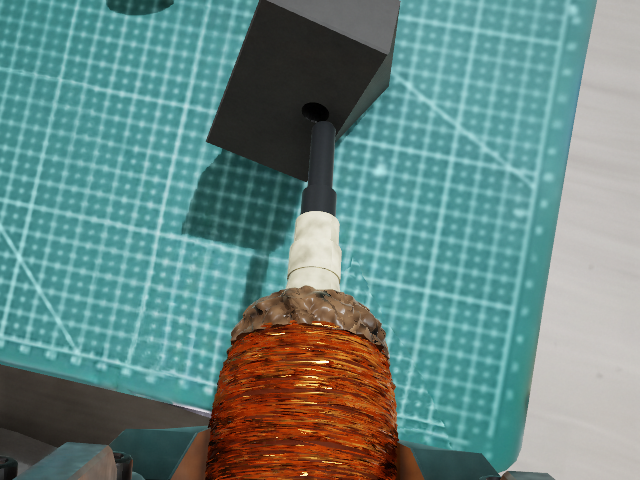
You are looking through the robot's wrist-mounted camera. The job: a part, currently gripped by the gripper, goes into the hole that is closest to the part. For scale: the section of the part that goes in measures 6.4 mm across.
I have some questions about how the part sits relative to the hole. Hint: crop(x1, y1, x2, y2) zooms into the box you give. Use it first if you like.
crop(250, 90, 380, 220)
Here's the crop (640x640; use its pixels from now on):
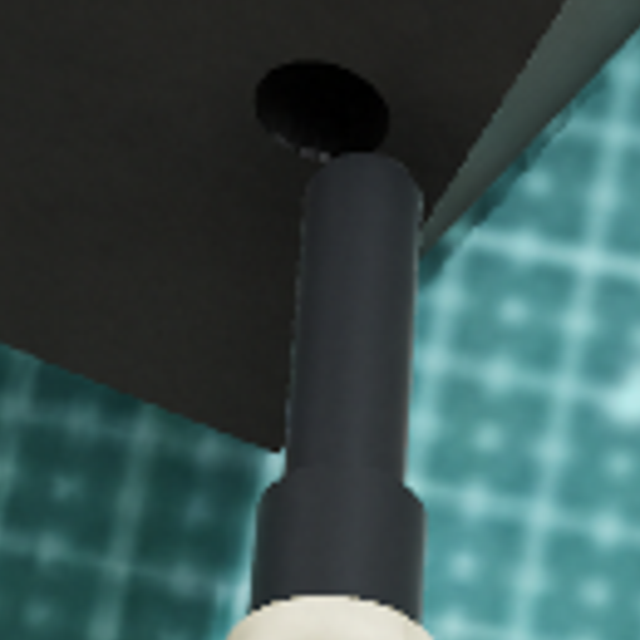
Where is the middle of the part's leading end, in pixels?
(364,185)
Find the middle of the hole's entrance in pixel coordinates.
(321,111)
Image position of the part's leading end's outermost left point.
(306,175)
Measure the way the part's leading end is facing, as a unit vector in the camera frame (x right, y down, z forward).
[0.05, -0.83, 0.56]
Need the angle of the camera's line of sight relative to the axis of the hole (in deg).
47°
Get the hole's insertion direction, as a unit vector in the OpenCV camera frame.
[0.20, -0.81, 0.55]
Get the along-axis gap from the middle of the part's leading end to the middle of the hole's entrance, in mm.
2.4 mm
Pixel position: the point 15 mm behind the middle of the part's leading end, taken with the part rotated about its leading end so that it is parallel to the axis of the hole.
(307,392)
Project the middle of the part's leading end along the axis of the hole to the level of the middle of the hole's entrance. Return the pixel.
(372,153)
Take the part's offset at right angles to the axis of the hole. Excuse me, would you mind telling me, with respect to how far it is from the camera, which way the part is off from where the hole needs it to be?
Too far from the camera
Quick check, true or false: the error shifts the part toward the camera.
False
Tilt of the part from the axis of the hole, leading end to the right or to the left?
left
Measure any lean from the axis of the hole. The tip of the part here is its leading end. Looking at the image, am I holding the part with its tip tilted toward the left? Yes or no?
Yes
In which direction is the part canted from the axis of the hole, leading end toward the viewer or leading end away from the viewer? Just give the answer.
away
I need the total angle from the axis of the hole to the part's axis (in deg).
8°
